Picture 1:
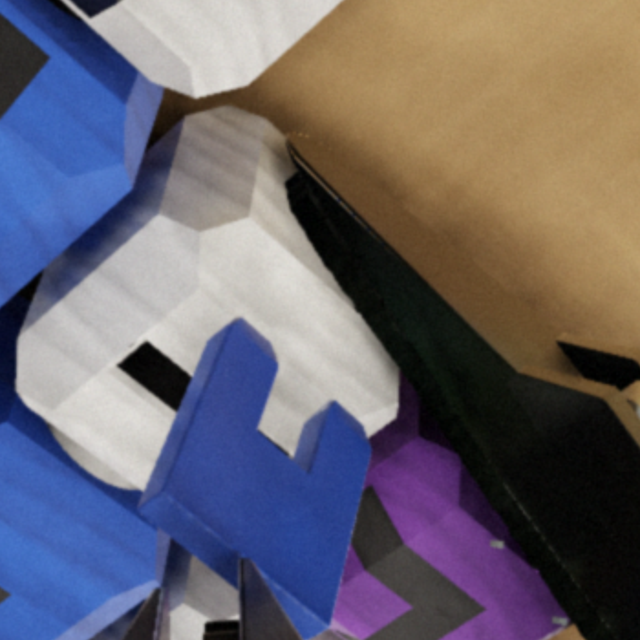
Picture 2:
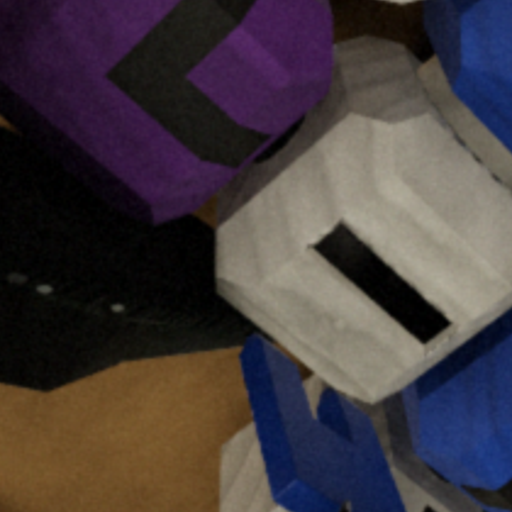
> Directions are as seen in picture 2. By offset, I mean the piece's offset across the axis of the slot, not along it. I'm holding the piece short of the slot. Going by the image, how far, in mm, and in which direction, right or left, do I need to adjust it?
9.4 mm, right
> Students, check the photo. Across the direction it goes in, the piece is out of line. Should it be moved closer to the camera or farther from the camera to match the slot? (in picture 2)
Closer
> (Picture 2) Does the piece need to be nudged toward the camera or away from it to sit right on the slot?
Toward it
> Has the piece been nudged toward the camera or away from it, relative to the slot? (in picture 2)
Away from it
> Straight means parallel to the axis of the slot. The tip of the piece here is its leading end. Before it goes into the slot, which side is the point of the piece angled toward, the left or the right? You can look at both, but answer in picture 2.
It's angled toward the left.
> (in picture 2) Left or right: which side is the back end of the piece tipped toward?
Right
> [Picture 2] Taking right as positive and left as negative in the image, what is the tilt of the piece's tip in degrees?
-8°
